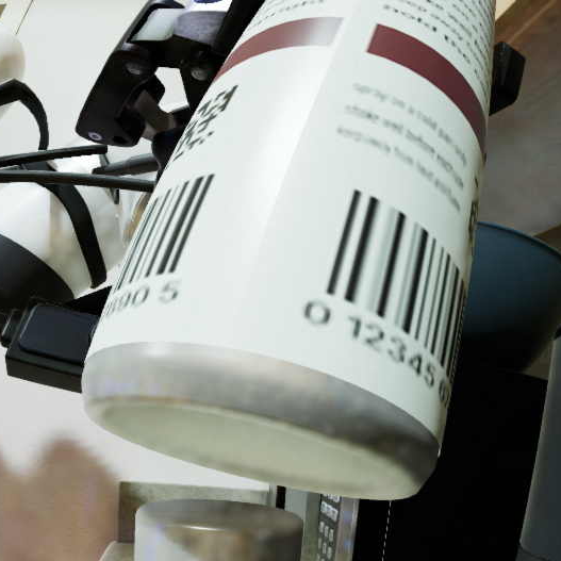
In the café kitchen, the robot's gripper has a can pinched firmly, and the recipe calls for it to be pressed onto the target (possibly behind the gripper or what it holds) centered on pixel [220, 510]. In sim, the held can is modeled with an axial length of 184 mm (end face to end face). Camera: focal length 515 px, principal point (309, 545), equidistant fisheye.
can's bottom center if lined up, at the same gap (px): (225, 455)
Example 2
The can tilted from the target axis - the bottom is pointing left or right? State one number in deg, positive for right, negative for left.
-9.0
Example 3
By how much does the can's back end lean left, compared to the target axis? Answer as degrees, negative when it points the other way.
-9.0
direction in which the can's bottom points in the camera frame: [-0.23, 0.97, -0.03]
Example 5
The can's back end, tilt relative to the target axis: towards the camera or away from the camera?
away
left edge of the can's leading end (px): (86, 420)
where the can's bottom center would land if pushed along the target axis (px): (244, 515)
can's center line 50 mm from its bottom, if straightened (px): (287, 149)
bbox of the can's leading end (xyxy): [80, 398, 421, 502]
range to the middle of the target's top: 8.0 cm
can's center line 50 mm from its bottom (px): (325, 191)
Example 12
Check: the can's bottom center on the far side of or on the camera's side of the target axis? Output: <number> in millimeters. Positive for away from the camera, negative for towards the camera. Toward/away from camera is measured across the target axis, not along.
-3.5
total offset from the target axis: 5.0 mm
